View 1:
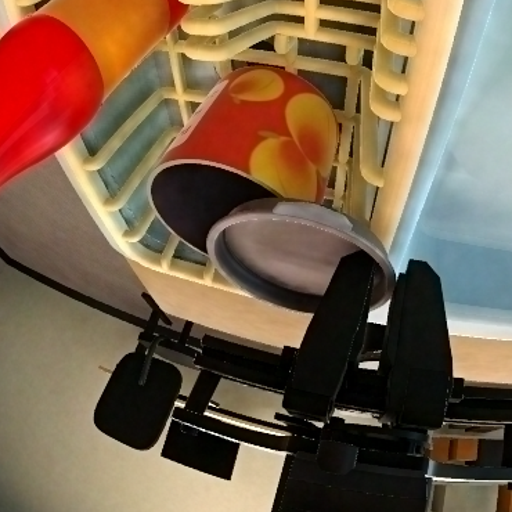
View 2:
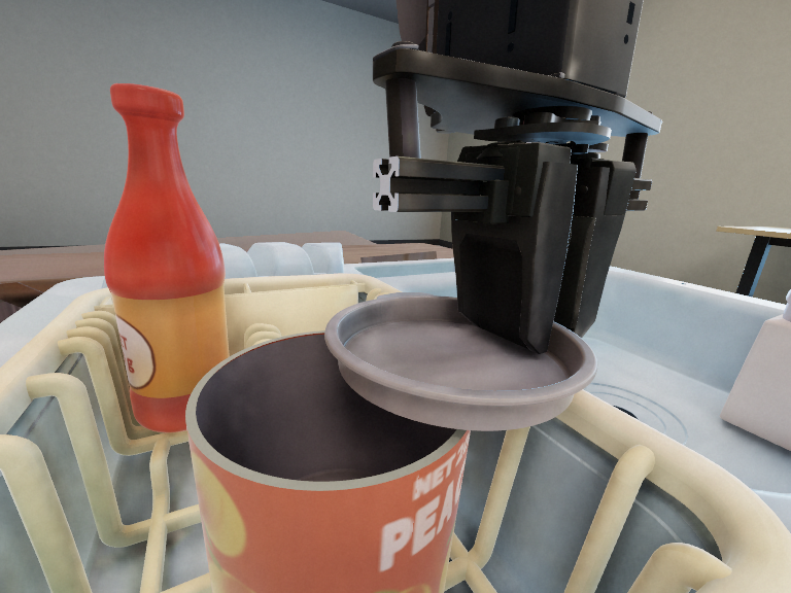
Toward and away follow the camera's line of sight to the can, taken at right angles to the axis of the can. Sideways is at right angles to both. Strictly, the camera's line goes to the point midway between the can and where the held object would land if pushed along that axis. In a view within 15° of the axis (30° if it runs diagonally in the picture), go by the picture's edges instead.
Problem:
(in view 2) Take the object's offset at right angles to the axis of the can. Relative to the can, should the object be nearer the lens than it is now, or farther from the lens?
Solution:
Nearer
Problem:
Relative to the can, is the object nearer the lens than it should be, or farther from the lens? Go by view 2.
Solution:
Farther
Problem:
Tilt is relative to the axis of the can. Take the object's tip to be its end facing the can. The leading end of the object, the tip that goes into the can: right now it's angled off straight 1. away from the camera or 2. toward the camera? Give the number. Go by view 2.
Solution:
2
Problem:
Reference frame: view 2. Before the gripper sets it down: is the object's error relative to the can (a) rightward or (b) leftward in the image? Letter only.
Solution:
a
